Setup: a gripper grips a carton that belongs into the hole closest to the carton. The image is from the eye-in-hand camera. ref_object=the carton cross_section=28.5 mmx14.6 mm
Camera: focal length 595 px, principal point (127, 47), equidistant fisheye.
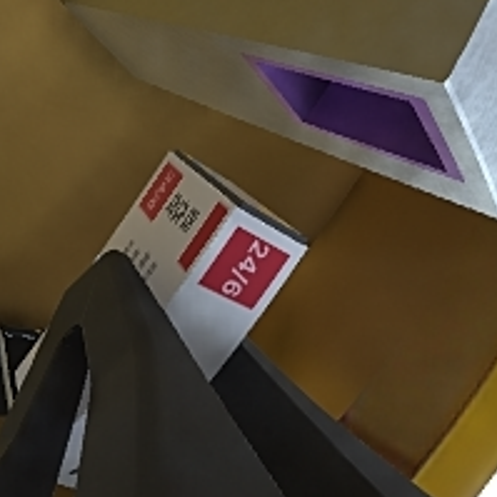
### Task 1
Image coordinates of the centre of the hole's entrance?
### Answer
(347, 113)
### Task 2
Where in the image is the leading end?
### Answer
(236, 190)
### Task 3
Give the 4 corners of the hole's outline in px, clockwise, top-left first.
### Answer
(254, 60), (410, 101), (447, 172), (302, 122)
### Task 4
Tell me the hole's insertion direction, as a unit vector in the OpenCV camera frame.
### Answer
[0.63, -0.74, 0.21]
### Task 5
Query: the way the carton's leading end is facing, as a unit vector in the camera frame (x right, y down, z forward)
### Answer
[0.55, -0.83, 0.05]
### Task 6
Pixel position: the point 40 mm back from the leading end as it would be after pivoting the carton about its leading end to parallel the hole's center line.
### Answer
(76, 381)
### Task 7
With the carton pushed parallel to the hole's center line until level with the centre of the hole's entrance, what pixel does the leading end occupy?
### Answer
(299, 106)
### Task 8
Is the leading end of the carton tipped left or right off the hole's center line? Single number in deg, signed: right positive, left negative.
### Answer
-4
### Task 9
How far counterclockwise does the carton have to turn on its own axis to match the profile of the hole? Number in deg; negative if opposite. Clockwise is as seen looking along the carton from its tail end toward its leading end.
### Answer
-12
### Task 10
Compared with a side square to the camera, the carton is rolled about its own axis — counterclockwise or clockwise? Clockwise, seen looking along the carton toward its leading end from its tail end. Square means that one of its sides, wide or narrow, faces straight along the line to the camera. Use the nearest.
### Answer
Clockwise
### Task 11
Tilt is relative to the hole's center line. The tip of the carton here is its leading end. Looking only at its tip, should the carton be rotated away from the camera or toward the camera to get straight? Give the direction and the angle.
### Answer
Away from the camera, 11°
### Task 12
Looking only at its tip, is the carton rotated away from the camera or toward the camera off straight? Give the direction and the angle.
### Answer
Toward the camera, 11°
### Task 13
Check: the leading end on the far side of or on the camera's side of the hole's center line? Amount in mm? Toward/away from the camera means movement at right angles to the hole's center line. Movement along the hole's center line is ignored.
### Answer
Far side, 10.4 mm
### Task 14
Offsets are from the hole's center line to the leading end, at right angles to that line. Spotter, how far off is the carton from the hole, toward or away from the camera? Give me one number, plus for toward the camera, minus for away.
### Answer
-10.4 mm
